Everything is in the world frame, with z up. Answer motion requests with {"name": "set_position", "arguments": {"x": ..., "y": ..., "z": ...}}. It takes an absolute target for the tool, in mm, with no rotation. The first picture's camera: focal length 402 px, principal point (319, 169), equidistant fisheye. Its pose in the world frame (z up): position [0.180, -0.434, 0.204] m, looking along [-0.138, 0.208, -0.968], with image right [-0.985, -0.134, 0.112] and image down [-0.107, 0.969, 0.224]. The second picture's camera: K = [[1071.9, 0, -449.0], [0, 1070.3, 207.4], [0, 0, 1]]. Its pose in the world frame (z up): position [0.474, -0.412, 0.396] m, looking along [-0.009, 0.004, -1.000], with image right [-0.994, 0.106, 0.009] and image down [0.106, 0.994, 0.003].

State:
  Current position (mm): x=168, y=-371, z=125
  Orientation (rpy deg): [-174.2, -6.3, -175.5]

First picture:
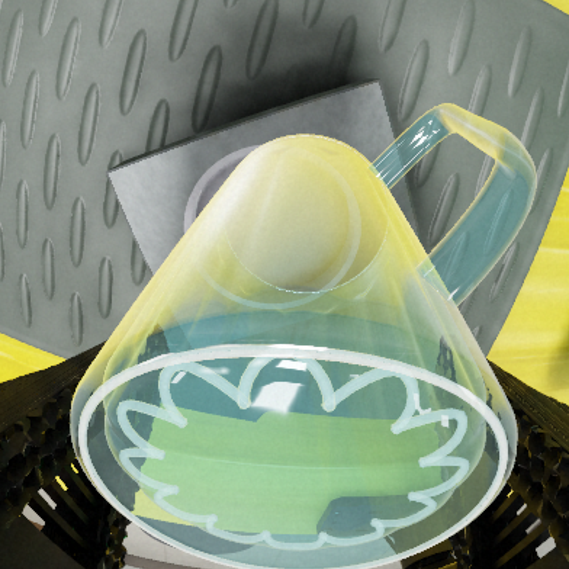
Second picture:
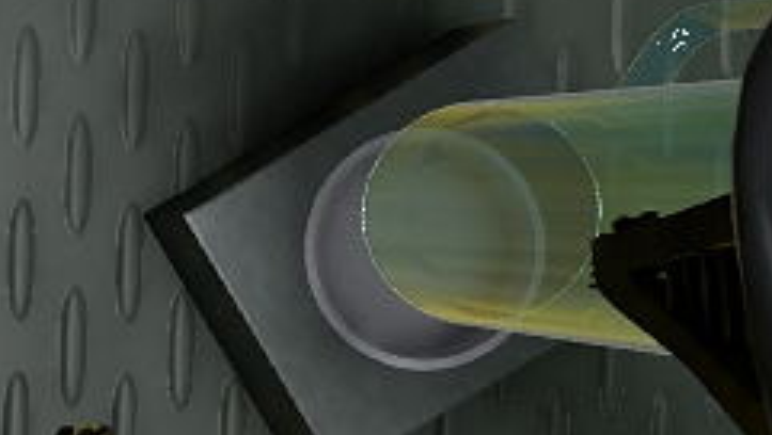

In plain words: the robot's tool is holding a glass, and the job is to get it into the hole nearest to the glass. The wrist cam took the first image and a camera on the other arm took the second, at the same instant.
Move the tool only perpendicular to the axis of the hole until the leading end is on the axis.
{"name": "set_position", "arguments": {"x": 182, "y": -360, "z": 125}}
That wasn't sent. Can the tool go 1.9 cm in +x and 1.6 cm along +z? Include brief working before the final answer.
Now at x=168, y=-371, z=125
Move by x=19, y=0, z=16
x: 168 + 19 = 187
y: -371 + 0 = -371
z: 125 + 16 = 141
Answer: {"name": "set_position", "arguments": {"x": 187, "y": -371, "z": 141}}
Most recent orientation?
[-174.2, -6.3, -175.5]
